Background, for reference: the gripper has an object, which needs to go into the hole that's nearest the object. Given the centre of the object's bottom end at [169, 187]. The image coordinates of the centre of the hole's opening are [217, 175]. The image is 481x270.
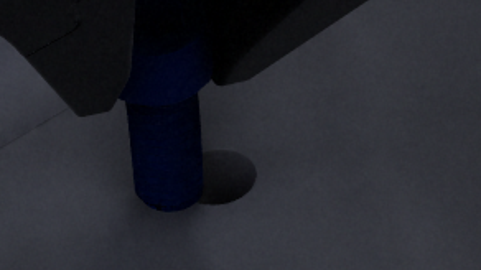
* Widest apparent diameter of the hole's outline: 76 px
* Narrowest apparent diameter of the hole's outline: 53 px
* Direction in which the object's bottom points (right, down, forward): [0.01, 0.65, 0.76]
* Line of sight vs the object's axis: 42°
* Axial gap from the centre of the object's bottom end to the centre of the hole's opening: 1.4 mm
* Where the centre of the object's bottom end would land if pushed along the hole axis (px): [170, 195]

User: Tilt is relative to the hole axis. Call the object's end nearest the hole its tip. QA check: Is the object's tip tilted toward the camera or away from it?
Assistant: The tip is tilted 4° away from the camera.

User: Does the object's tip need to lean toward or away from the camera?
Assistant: It needs to lean toward the camera.

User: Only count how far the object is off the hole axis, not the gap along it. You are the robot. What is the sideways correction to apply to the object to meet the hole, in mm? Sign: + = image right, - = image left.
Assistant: +5.8 mm

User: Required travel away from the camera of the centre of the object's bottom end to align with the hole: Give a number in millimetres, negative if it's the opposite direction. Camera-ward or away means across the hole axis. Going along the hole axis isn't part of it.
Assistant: 2.2

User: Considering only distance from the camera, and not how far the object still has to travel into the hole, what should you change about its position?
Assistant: Move it farther from the camera

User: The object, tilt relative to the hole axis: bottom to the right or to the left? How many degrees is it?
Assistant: 3° left

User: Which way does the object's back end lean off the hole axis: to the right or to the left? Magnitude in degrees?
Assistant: 3° right
